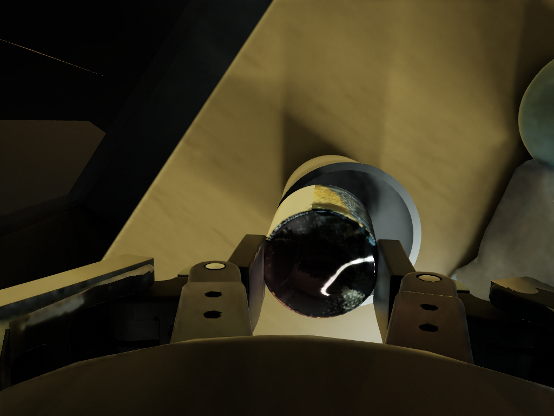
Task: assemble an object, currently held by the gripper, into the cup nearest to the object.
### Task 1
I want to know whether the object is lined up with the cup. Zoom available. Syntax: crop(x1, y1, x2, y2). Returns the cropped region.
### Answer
crop(130, 76, 470, 416)
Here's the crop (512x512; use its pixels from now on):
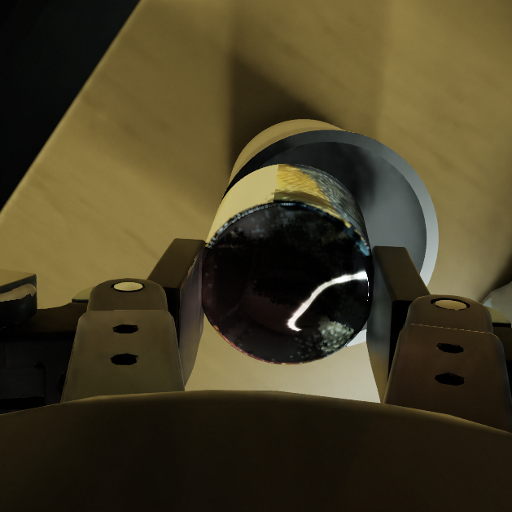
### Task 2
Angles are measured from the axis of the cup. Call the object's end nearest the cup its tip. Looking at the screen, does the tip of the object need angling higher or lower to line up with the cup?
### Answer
Lower
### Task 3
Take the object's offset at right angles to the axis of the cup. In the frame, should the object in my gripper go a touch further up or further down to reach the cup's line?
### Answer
down
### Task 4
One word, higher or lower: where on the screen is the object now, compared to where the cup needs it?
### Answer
higher
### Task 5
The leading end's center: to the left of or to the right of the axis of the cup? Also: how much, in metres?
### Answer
Left, 0.0099 m
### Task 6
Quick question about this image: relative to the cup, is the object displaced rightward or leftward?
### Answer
It's displaced leftward.
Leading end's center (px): (288, 236)
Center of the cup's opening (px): (324, 241)
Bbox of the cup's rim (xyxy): [226, 142, 426, 336]
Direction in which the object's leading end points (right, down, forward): [0.11, -0.32, 0.94]
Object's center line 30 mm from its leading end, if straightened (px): (297, 268)
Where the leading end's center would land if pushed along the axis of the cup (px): (286, 228)
